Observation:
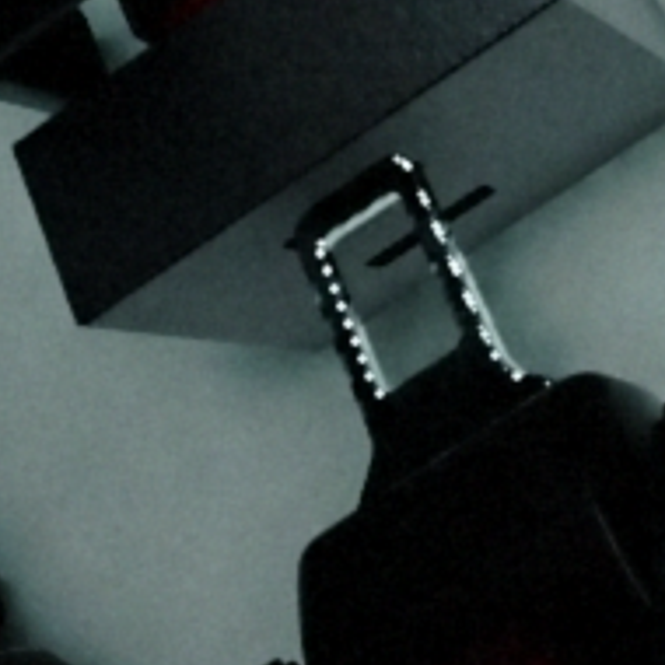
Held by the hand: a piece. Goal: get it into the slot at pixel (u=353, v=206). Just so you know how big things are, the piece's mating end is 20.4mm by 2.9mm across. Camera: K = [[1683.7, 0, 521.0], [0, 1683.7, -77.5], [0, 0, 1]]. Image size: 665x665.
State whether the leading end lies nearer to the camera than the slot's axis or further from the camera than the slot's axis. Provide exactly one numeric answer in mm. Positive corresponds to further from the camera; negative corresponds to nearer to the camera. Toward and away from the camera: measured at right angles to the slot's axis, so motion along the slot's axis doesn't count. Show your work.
Leading end at [348, 185], slot at [353, 206]
Gap along the axis ≈ 3.0 mm
Pushed straight in, it lands at [340, 166]
Its miss has a component of 41.4 px nearer to the camera
Scale that way ≈ 2.62 px/mm
Offset = 41.4 / 2.62 = 15.8 mm
Answer: -15.8
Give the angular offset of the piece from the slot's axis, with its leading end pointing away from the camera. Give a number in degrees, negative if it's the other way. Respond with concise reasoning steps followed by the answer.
If it were straight, the piece would be seen about 69° from end-on
It's seen about 63° from end-on
Its tail end leans 69 - 63 = 6° nearer to the camera, so its leading end points further from the camera
Answer: 6
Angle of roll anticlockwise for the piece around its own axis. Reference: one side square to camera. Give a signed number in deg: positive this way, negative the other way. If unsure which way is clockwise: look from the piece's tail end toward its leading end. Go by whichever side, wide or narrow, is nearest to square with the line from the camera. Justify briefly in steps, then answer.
Across its leading end, its midline runs from [296, 221] to [402, 148]
Square to the camera, that would run from [285, 213] to [410, 157]
So it's rolled about 23° anticlockwise
Answer: 23
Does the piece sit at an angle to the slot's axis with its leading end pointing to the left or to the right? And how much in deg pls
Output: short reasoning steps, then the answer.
Leading end at [348, 185]
50 mm back along its center line: [495, 531]
If it were straight, that would be at [511, 532]
The difference has a component of 13.5 px to the left
At about 8.42 px/mm, that's 13.5 / 8.42 = 1.6 mm
Its tail end leans asin(1.6 / 50) = 2° that way, so its leading end points to the right
Answer: 2° right
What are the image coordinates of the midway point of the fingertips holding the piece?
[525, 615]
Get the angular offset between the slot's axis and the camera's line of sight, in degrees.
69
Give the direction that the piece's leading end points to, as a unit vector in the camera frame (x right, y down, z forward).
[-0.40, -0.74, 0.53]
